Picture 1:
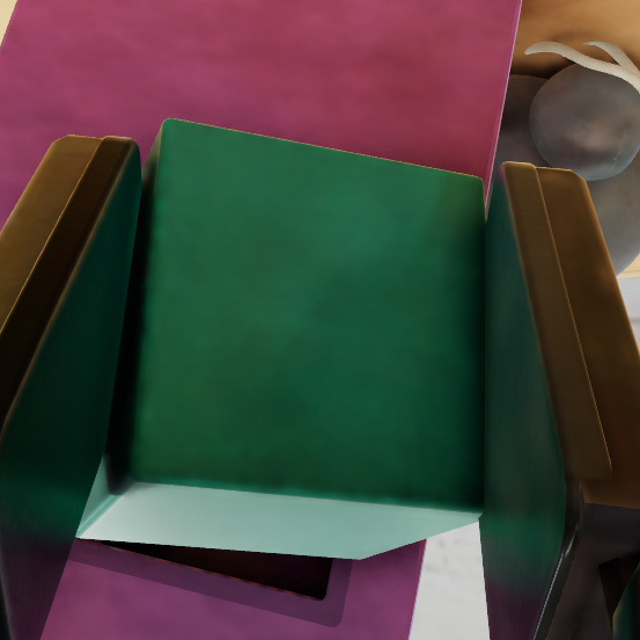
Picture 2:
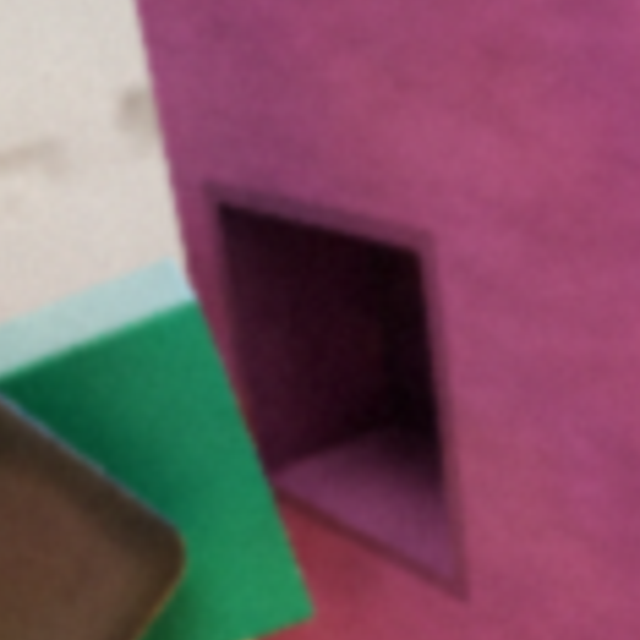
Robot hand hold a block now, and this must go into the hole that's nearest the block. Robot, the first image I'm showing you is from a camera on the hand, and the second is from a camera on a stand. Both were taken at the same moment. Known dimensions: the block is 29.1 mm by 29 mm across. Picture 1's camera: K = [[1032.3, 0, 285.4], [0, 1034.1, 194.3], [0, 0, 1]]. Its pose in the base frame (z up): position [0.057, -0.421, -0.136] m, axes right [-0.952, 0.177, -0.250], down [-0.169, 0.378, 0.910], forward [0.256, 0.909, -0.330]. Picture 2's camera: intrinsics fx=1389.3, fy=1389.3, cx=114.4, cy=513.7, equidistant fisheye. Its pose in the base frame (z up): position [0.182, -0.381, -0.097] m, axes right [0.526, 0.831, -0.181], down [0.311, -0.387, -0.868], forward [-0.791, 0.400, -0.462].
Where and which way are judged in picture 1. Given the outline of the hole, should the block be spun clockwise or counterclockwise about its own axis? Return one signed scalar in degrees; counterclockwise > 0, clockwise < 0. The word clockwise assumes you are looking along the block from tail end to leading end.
-11.1
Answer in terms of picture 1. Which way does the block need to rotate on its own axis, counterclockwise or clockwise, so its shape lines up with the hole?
clockwise
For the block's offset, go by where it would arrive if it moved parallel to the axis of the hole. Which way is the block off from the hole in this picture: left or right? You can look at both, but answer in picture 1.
right
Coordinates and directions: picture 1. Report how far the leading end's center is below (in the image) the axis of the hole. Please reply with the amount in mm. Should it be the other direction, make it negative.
-0.9
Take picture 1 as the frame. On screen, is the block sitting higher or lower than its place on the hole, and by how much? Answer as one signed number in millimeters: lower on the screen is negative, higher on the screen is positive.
+0.9 mm
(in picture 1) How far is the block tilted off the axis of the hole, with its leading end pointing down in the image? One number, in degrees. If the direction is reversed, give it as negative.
4.3
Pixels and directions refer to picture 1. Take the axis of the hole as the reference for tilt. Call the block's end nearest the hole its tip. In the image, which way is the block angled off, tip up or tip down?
Tip down
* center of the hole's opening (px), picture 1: (219, 424)
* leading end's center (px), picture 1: (230, 400)
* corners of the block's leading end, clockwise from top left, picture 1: (104, 248), (361, 288), (363, 560), (70, 538)
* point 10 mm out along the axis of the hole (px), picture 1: (201, 408)
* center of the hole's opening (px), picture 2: (331, 380)
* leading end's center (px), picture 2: (240, 421)
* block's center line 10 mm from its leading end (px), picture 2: (137, 461)
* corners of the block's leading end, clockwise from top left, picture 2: (172, 254), (196, 298), (317, 619), (272, 515)
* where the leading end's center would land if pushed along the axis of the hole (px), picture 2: (318, 389)
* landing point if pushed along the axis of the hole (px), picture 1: (244, 415)
